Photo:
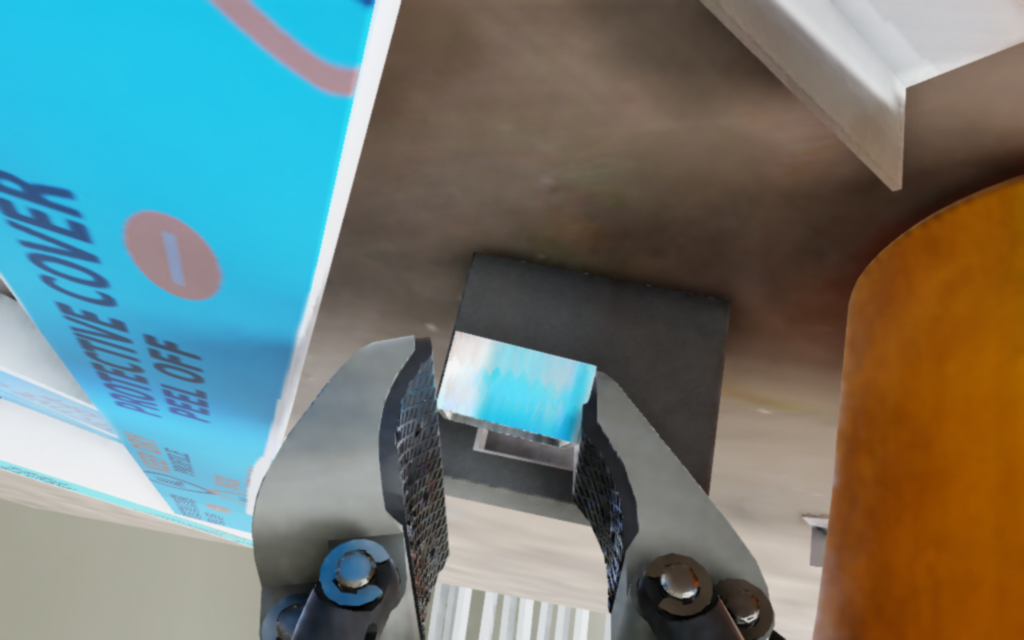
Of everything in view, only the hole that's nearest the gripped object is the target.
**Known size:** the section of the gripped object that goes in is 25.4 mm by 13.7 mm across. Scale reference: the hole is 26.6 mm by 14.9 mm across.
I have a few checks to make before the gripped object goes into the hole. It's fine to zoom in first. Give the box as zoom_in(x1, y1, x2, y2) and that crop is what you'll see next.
zoom_in(300, 240, 650, 590)
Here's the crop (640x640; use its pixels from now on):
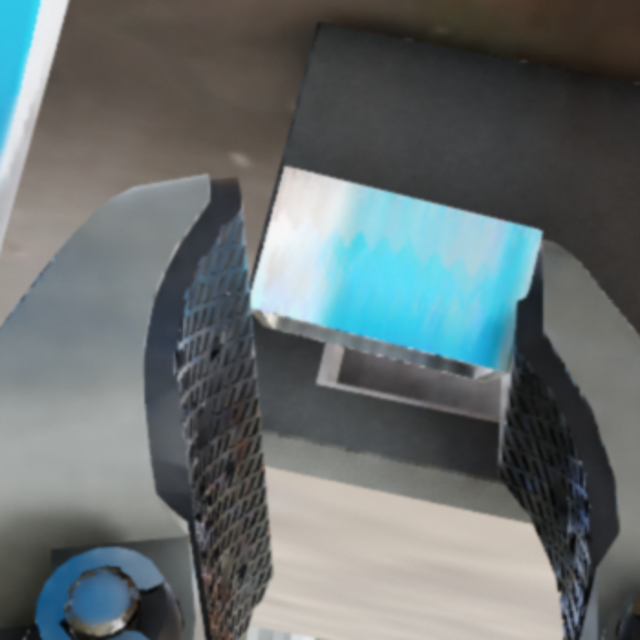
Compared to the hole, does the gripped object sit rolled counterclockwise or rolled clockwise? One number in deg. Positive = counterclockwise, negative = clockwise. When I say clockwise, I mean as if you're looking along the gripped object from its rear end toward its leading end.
-2
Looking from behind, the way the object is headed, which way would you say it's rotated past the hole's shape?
Clockwise.
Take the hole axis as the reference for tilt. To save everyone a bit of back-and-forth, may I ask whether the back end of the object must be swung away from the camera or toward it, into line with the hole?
Away
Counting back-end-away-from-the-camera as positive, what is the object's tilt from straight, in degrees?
-12 degrees
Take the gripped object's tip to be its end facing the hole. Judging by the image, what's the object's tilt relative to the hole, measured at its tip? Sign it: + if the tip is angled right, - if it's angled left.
-2°
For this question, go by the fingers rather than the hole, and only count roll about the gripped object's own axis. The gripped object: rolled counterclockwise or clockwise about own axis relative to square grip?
clockwise
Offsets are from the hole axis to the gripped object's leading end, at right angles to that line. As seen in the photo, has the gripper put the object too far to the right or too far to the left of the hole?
It has put it too far to the left.
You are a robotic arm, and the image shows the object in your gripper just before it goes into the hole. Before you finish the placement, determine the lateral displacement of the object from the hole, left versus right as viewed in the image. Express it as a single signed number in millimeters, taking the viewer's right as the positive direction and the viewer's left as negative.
-7.2 mm
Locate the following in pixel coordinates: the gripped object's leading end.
[388, 294]
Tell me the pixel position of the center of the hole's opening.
[446, 344]
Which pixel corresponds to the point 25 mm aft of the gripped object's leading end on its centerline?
[392, 268]
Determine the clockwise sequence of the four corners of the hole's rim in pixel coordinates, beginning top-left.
[352, 265], [565, 309], [544, 427], [325, 380]
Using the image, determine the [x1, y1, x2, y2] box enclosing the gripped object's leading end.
[262, 207, 513, 382]
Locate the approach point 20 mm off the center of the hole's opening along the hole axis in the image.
[454, 294]
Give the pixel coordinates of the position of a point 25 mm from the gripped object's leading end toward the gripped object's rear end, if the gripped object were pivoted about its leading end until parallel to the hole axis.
[390, 214]
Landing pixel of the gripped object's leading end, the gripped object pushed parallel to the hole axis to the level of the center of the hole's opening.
[387, 337]
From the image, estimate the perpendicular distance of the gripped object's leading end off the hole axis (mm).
7.2 mm
